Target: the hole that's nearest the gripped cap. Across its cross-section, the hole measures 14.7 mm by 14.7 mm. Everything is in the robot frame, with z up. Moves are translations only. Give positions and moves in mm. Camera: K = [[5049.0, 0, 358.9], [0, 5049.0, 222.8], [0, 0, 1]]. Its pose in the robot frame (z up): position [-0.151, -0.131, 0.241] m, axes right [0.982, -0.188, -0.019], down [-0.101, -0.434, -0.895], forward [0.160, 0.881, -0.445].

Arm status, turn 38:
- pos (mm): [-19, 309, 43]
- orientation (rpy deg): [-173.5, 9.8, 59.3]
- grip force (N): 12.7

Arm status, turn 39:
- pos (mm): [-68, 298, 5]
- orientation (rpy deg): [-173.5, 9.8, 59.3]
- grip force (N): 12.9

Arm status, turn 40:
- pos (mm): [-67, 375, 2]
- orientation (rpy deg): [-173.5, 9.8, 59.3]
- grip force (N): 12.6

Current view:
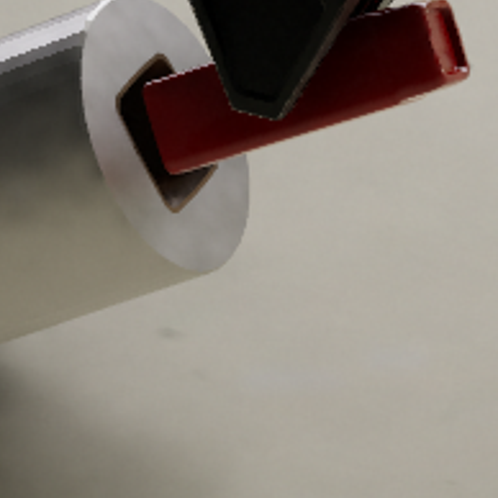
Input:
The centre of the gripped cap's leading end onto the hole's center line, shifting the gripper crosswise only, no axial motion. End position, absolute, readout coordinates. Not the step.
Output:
[-63, 380, 0]
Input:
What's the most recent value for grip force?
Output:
12.6 N
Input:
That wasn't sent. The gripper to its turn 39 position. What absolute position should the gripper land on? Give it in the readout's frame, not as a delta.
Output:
[-68, 298, 5]
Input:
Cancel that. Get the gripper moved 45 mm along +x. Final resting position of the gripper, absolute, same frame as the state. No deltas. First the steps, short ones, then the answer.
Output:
Now at [-67, 375, 2]
Move by [45, 0, 0]
x: -67 + 45 = -22
y: 375 + 0 = 375
z: 2 + 0 = 2
=> [-22, 375, 2]
